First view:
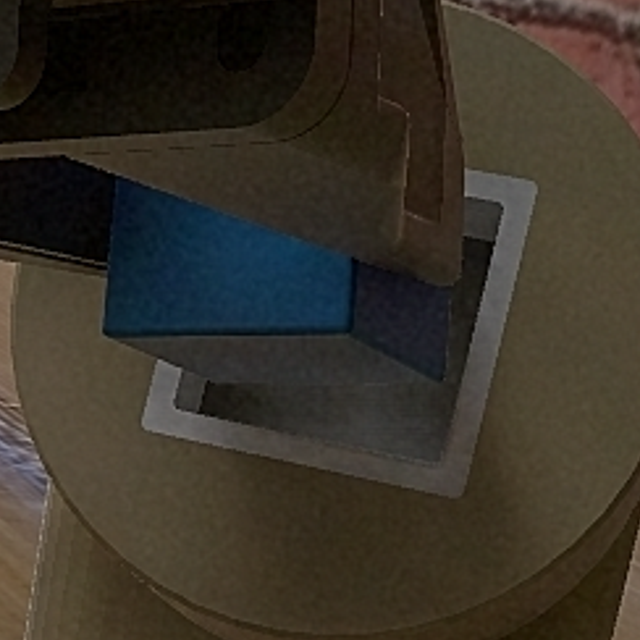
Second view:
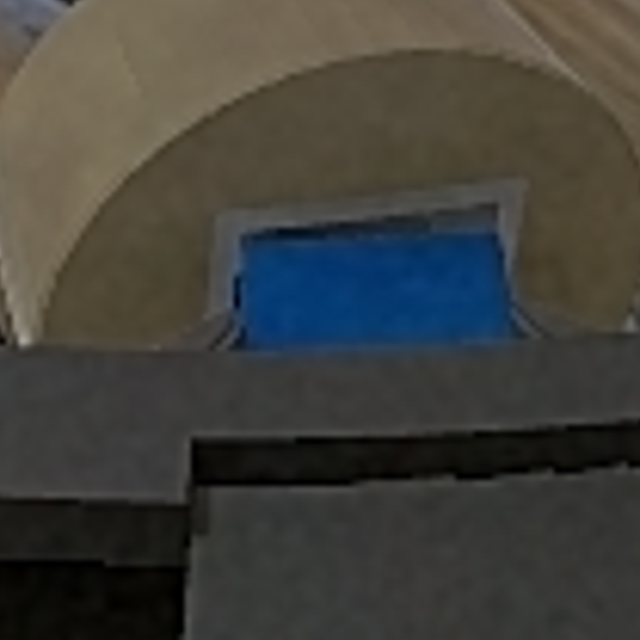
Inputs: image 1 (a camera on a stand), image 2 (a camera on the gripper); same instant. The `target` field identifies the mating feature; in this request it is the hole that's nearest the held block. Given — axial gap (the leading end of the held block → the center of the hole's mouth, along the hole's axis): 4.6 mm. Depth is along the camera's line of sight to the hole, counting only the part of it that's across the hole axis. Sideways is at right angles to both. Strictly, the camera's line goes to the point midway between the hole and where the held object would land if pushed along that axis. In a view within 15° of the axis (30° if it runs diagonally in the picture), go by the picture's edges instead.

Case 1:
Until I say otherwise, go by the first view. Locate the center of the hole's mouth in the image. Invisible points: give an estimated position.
[336, 306]

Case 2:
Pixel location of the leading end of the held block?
[336, 262]

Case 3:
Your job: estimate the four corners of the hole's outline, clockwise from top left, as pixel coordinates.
[237, 153], [505, 203], [440, 467], [172, 408]

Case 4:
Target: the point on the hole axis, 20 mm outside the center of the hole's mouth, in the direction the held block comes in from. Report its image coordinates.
[320, 254]

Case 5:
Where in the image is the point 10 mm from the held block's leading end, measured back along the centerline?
[297, 239]

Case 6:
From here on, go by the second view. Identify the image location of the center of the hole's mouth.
[359, 323]

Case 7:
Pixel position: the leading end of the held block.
[373, 324]

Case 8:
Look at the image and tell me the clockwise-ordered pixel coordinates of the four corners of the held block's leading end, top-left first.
[241, 238], [500, 226], [494, 399], [256, 411]

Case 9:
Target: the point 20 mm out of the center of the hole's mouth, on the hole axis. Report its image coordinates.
[429, 443]

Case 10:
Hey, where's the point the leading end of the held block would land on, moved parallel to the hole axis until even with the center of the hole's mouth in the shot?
[358, 299]

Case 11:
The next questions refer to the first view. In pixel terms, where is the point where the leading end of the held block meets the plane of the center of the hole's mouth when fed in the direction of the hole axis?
[340, 274]

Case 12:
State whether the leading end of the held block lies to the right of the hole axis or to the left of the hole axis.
right

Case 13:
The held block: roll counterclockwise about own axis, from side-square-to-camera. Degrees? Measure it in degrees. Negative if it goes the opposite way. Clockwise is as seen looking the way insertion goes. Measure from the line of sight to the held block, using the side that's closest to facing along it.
30

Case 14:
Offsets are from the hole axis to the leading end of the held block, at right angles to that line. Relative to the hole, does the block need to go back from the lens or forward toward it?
Forward toward the lens, 3.2 mm.

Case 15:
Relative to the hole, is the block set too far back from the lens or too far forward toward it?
Too far back from the lens, 3.2 mm.

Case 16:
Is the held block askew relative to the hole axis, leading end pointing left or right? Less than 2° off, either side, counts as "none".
right

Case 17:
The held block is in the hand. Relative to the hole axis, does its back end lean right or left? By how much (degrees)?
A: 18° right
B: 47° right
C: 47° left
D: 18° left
D

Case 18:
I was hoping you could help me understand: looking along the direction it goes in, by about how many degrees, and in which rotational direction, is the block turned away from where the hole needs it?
9° counterclockwise

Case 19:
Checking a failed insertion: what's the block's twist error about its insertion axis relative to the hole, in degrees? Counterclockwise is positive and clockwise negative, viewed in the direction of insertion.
9°
